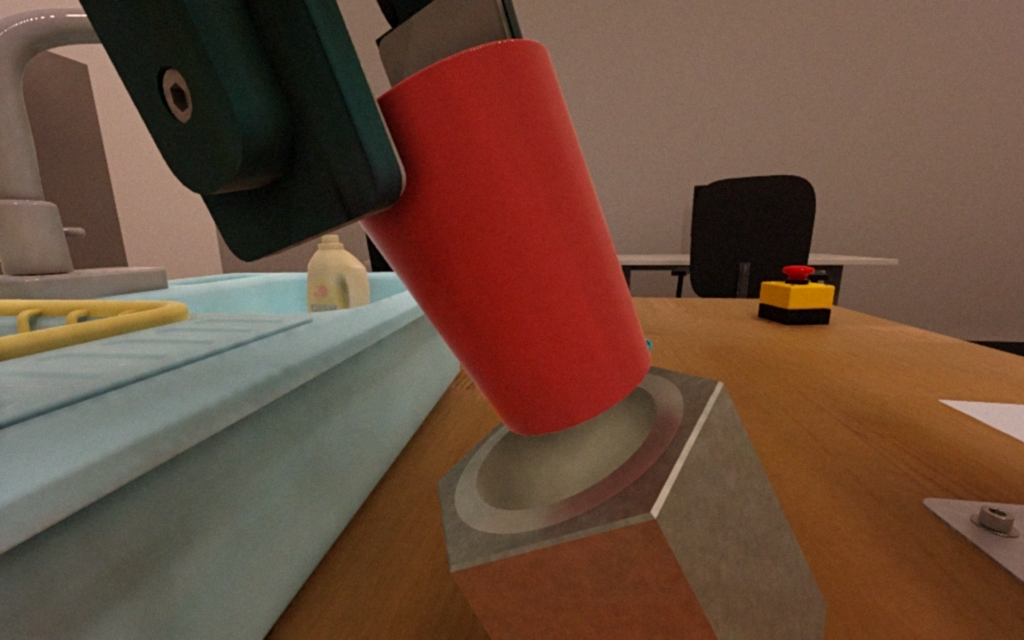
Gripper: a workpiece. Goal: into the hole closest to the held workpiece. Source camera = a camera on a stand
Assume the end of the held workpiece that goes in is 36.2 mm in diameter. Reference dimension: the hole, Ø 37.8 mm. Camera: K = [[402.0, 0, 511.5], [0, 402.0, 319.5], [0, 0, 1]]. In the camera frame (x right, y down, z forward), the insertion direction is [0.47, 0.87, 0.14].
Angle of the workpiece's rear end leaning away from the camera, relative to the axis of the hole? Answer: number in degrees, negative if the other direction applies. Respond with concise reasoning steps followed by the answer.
If it were straight, the workpiece would be seen about 70° from end-on
It's seen about 67° from end-on
Its rear end leans 70 - 67 = 3° nearer to the camera, so its leading end points further from the camera
=> -3
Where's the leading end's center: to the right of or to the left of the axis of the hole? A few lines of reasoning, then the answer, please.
Leading end at (574, 384), hole at (561, 437)
Gap along the axis ≈ 7.6 mm
Pushed straight in, it lands at (591, 417)
Its miss has a component of 35.1 px to the right
Scale that way ≈ 5.1 px/mm
Offset = 35.1 / 5.1 = 6.9 mm
=> right
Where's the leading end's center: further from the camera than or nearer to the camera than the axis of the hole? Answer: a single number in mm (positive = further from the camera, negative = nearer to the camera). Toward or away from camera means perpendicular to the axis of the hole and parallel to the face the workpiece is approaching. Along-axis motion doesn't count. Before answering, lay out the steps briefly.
Leading end at (574, 384), hole at (561, 437)
Gap along the axis ≈ 7.6 mm
Pushed straight in, it lands at (591, 417)
Its miss has a component of 3.4 px further from the camera
Scale that way ≈ 2.26 px/mm
Offset = 3.4 / 2.26 = 1.5 mm
=> 1.5
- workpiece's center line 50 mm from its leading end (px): (448, 141)
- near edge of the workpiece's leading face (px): (596, 417)
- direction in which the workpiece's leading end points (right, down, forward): [0.46, 0.87, 0.18]
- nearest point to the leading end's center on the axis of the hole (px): (543, 403)
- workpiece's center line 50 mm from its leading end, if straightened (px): (449, 146)
